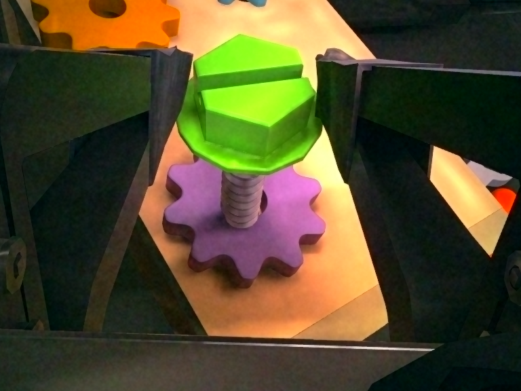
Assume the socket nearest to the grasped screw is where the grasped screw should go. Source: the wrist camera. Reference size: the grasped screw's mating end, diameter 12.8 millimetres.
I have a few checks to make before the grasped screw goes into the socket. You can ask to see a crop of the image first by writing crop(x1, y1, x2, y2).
crop(180, 100, 380, 300)
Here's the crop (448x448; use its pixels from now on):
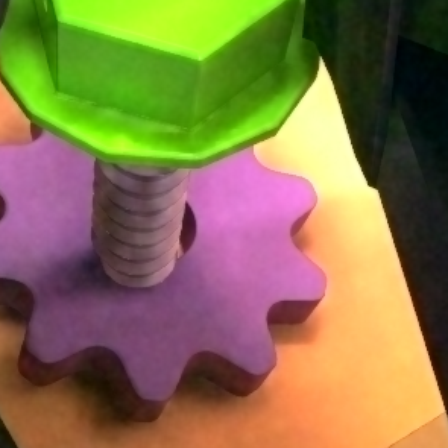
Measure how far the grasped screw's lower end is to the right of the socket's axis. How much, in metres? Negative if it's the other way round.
0.000
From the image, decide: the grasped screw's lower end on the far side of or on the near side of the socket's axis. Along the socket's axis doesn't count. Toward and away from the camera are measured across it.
near side
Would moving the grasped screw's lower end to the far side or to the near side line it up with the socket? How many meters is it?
0.007 m to the far side
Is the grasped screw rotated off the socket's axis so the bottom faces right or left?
right
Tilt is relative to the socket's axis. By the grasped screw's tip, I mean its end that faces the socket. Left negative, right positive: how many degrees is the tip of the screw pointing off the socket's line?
8°
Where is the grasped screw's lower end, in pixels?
(137, 254)
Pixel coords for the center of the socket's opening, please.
(151, 221)
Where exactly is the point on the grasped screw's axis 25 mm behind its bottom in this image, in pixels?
(148, 152)
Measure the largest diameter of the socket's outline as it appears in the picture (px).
93
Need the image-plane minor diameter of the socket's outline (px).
79
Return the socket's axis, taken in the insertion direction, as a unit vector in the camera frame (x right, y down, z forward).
[-0.23, 0.49, 0.84]
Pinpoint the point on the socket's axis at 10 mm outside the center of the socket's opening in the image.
(166, 185)
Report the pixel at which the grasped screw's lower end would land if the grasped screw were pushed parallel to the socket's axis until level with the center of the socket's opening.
(134, 261)
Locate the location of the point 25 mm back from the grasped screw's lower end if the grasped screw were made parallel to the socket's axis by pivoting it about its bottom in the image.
(177, 158)
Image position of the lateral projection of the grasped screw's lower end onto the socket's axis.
(154, 214)
